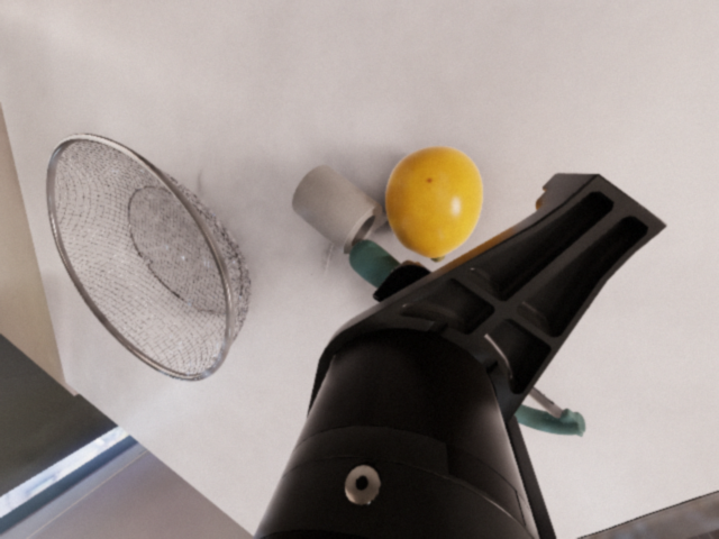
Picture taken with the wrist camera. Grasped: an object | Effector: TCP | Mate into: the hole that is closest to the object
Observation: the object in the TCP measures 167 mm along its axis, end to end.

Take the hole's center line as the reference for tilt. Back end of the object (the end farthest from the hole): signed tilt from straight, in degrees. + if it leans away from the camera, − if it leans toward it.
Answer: -2°

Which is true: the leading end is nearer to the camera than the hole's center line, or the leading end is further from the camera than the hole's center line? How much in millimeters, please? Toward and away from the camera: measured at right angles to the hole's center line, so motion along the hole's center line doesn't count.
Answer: Can't tell exactly from this view: somewhere between 7.0 mm nearer and 5.0 mm further. I'd look again from closer, or from another side.

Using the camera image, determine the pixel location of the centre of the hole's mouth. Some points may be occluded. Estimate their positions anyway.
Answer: (363, 230)

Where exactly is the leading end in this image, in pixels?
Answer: (353, 247)

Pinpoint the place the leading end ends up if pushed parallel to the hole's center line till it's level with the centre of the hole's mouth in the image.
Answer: (352, 246)

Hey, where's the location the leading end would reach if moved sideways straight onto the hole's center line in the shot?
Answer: (364, 232)
